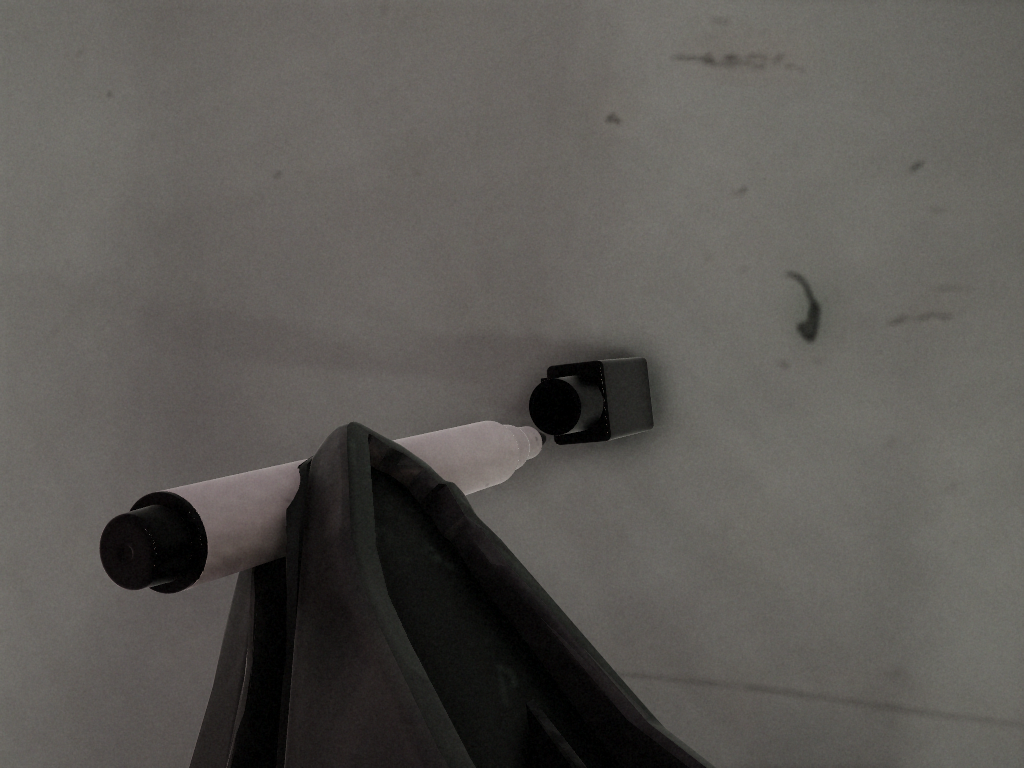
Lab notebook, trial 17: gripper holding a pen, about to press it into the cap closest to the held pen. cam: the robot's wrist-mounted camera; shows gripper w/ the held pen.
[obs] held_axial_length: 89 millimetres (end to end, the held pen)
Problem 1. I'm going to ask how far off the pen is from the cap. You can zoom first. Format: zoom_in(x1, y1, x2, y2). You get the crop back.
zoom_in(470, 350, 640, 520)
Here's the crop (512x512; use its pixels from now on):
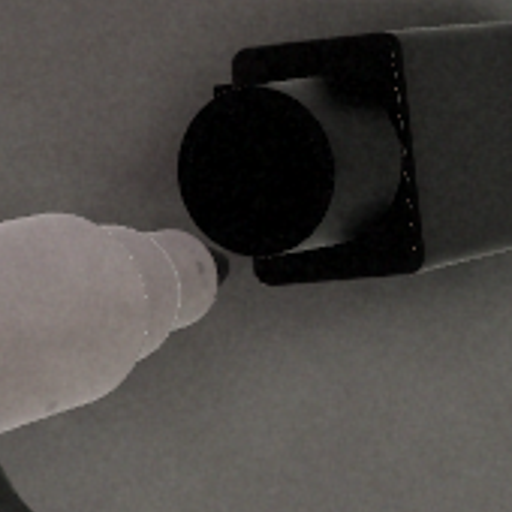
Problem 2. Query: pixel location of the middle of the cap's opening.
(253, 172)
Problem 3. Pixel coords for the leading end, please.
(215, 266)
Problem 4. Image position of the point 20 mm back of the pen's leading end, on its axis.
(43, 313)
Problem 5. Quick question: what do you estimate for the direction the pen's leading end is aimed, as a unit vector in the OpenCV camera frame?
[0.42, -0.07, 0.90]
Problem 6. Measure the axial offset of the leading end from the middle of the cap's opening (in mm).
7.6 mm
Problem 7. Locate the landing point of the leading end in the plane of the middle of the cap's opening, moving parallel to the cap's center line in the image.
(273, 253)
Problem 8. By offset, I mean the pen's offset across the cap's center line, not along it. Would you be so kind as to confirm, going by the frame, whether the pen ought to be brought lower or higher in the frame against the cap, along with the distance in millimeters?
Higher, 4.5 mm
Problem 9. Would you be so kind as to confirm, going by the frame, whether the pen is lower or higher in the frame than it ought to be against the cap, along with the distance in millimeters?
Lower, 4.5 mm
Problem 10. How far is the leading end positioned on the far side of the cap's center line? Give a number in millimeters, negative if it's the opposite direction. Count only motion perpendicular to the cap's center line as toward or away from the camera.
-0.2
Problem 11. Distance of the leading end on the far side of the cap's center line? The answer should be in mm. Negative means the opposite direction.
-0.2
